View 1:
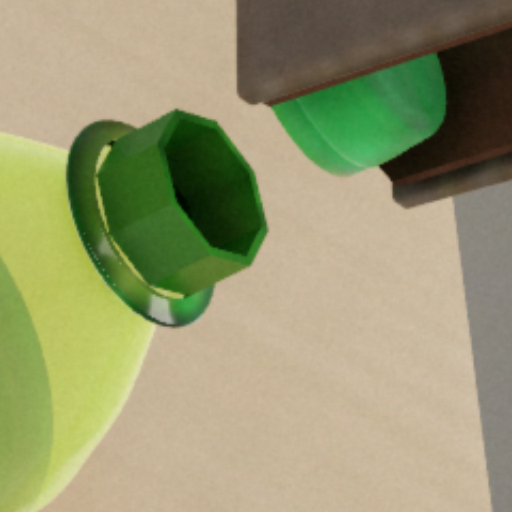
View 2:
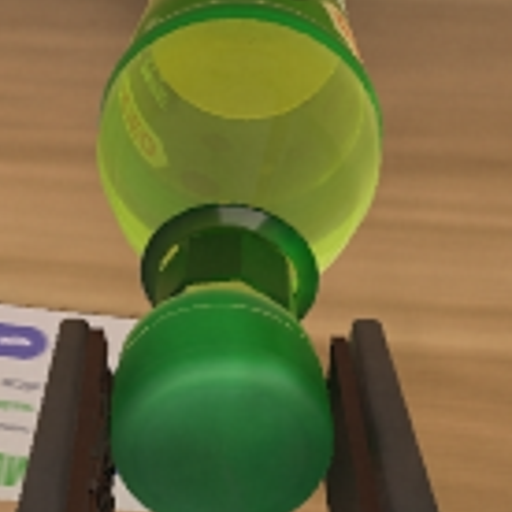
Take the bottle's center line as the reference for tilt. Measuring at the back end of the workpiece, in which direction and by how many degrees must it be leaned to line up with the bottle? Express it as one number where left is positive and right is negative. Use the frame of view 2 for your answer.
+5°
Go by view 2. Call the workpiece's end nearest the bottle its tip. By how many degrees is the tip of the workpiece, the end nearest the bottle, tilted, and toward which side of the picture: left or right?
5° to the left
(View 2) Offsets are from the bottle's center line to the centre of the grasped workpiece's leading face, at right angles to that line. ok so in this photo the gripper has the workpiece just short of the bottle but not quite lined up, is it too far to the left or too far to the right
too far to the left
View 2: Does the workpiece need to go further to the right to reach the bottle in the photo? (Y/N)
Y
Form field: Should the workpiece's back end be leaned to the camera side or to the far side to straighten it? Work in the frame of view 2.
The back end should be leaned 5° to the far side.
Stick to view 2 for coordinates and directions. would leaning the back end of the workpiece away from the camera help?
yes
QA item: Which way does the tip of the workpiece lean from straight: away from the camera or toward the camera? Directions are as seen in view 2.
The tip leans 5° away from the camera.
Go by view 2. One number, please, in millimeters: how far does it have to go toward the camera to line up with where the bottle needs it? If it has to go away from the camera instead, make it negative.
-8.6 mm
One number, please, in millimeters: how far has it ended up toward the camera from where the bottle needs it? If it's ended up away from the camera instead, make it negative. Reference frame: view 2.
+8.6 mm
